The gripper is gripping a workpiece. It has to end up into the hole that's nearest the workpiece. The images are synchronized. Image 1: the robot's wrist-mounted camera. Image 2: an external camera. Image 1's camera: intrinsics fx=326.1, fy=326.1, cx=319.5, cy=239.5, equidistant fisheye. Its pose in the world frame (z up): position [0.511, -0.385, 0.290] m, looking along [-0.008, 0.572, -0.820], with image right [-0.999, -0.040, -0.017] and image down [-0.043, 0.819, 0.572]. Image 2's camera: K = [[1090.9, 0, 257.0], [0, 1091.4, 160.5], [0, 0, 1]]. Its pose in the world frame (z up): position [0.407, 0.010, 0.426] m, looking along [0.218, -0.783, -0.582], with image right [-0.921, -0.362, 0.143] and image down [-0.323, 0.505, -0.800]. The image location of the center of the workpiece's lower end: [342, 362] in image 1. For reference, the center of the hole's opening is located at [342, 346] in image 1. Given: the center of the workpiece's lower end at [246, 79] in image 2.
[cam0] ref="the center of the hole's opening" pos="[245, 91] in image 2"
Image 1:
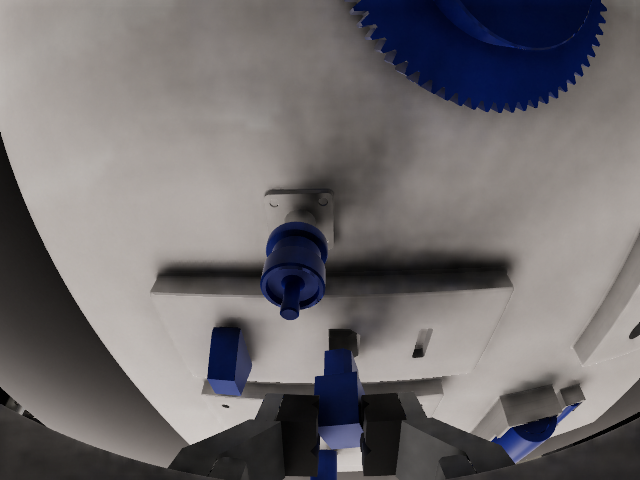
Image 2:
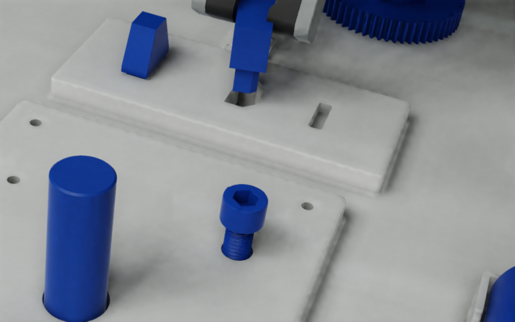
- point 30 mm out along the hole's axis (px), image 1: [345, 429]
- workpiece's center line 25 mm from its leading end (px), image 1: [343, 434]
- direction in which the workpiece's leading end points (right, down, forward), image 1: [0.03, -0.59, 0.81]
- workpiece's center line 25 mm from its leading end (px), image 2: [255, 15]
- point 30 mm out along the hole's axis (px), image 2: [258, 15]
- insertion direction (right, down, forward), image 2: [-0.14, 0.80, 0.58]
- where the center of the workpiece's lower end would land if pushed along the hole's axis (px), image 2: [244, 93]
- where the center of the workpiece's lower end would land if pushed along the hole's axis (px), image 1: [342, 348]
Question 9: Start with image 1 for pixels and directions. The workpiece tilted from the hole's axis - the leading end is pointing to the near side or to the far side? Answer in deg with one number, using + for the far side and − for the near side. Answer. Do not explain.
-1
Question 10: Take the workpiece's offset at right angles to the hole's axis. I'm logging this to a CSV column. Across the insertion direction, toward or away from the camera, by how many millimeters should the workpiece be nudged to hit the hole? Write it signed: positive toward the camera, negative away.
1.5
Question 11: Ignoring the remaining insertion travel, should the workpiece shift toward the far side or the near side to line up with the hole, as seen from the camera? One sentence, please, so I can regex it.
It should shift toward the near side.
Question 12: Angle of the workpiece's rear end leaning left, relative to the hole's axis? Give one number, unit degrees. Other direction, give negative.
1
